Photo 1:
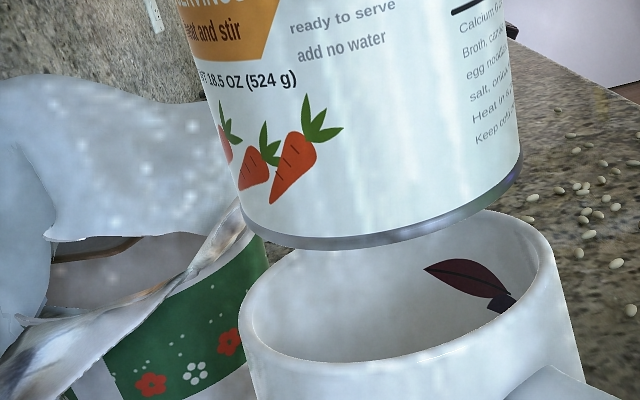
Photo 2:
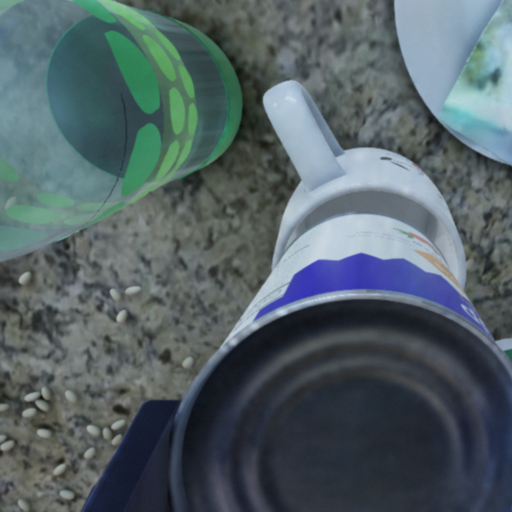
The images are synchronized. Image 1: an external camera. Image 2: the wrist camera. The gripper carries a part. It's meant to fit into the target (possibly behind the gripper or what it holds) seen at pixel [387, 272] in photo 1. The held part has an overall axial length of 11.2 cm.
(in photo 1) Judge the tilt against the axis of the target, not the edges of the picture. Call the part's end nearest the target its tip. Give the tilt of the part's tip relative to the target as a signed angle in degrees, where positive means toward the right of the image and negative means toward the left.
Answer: -2°
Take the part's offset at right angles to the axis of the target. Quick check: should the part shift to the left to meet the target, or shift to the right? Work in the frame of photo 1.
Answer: It should shift to the left.
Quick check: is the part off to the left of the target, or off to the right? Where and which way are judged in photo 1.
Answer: It's off to the right.
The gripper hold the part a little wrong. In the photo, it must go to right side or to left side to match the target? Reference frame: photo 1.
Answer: Left side
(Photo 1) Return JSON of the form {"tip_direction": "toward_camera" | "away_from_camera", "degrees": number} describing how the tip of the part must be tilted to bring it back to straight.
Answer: {"tip_direction": "toward_camera", "degrees": 6}
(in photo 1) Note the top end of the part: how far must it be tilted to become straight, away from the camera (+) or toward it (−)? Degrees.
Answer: 6°
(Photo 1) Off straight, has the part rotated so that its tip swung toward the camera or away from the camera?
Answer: Away from the camera
